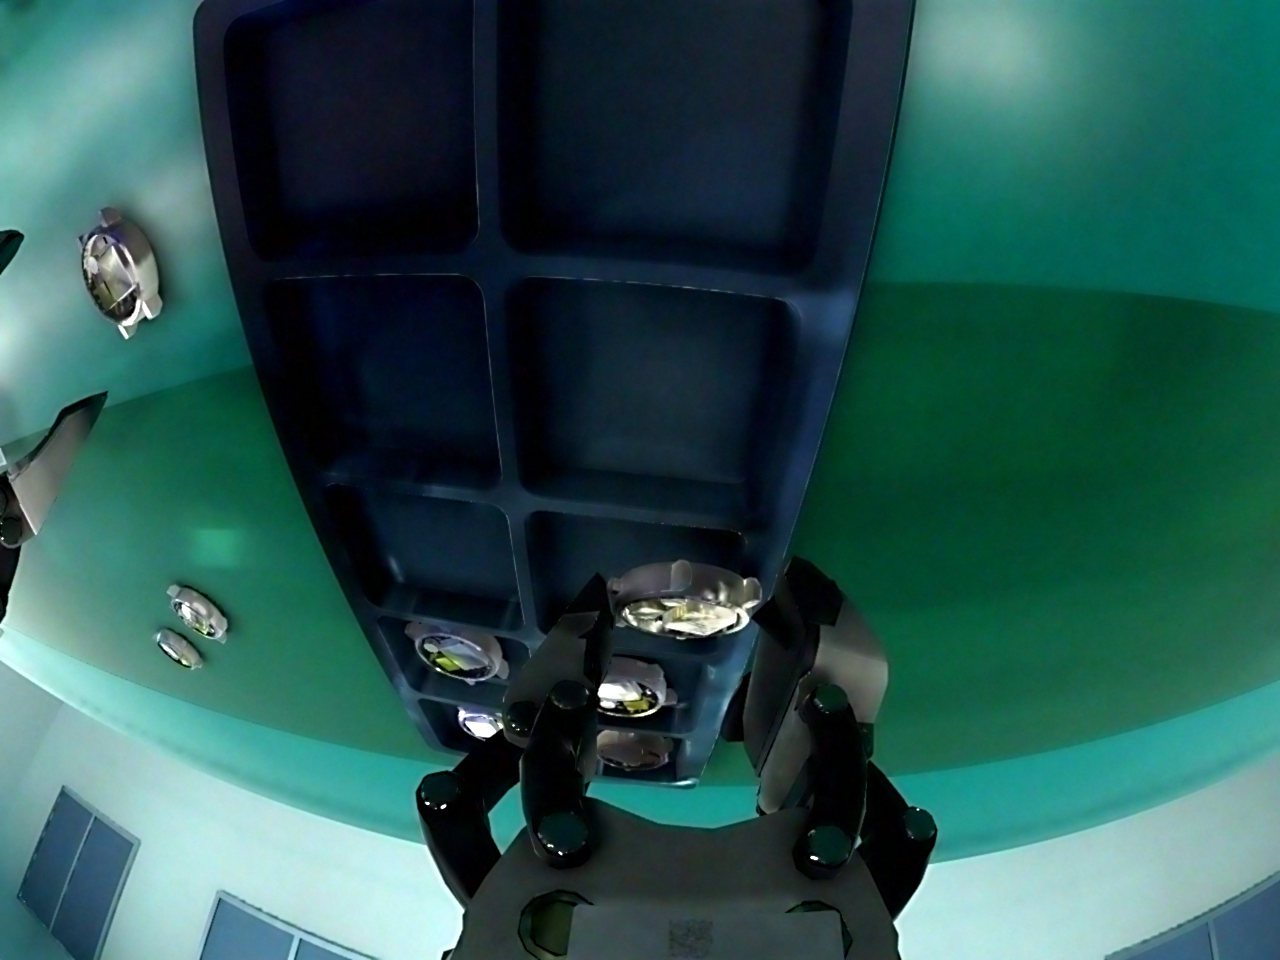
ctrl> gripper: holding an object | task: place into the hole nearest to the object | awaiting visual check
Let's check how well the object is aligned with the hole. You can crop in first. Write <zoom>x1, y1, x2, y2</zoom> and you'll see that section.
<zoom>420, 210, 1000, 790</zoom>
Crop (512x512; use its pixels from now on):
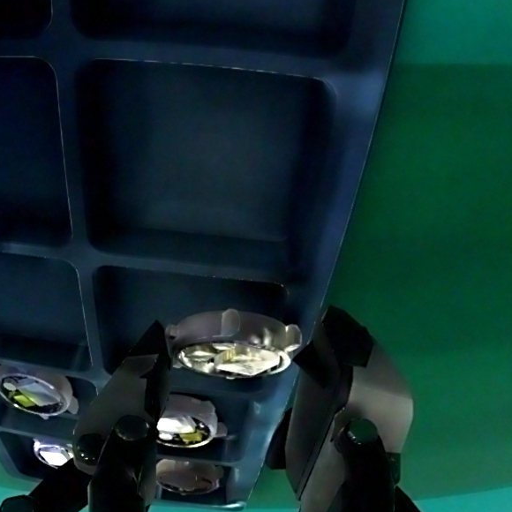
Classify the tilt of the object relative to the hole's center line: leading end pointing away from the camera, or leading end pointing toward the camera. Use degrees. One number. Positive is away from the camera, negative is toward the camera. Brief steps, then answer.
Leading end at (233, 331)
10 mm back along its center line: (231, 361)
If it were straight, that would be at (231, 356)
The difference has a component of 6.3 px away from the camera
At about 1.99 px/mm, that's 6.3 / 1.99 = 3.2 mm
Its rear end leans asin(3.2 / 10) = 19° that way, so its leading end points toward the camera
=> -19
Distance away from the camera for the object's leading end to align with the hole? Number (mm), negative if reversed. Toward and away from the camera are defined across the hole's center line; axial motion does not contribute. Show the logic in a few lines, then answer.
Leading end at (233, 331), hole at (186, 338)
Gap along the axis ≈ 9.8 mm
Pushed straight in, it lands at (234, 308)
Its miss has a component of 34.2 px toward the camera
Scale that way ≈ 1.92 px/mm
Offset = 34.2 / 1.92 = 17.8 mm
=> 17.8
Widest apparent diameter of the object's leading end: 116 px
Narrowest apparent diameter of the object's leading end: 43 px
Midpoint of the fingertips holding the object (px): (231, 348)
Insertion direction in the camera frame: [0.10, -0.63, 0.77]
